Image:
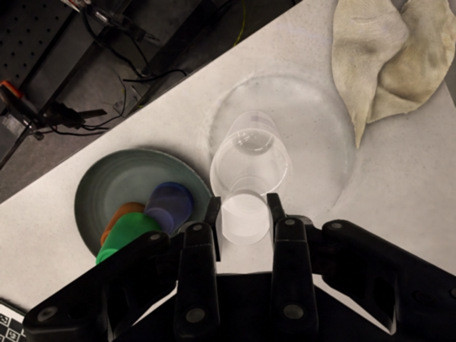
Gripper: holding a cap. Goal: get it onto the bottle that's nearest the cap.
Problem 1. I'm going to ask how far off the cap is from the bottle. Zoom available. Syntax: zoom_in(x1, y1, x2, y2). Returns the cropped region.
zoom_in(190, 170, 290, 270)
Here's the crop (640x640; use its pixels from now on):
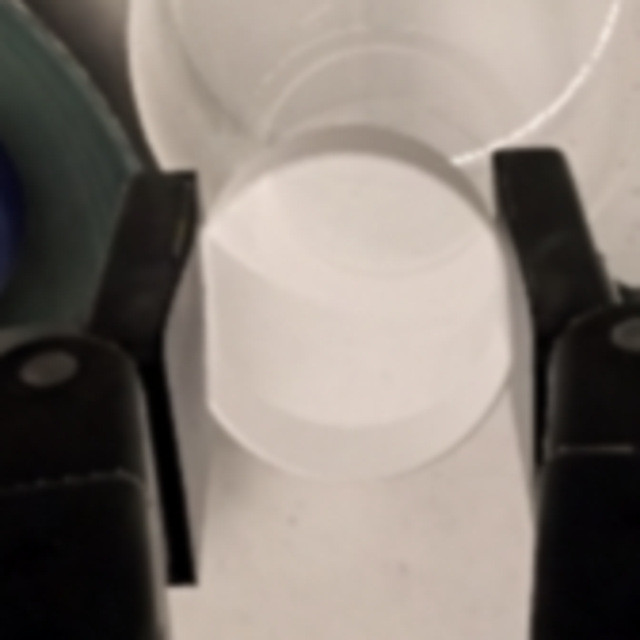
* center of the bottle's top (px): (383, 173)
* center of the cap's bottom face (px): (350, 276)
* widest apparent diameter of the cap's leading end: 309 px
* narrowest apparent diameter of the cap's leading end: 300 px
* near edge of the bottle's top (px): (395, 30)
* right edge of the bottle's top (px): (536, 186)
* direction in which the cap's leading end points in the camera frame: [0.06, -0.07, 1.00]
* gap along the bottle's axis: 26.9 mm
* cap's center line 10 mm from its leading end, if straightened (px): (346, 322)
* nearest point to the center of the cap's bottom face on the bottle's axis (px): (377, 277)
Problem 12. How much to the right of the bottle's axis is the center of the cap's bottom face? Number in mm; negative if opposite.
-2.6
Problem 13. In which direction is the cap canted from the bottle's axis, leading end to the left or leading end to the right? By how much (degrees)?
1° left
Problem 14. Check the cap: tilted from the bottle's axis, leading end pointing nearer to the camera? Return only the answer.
no
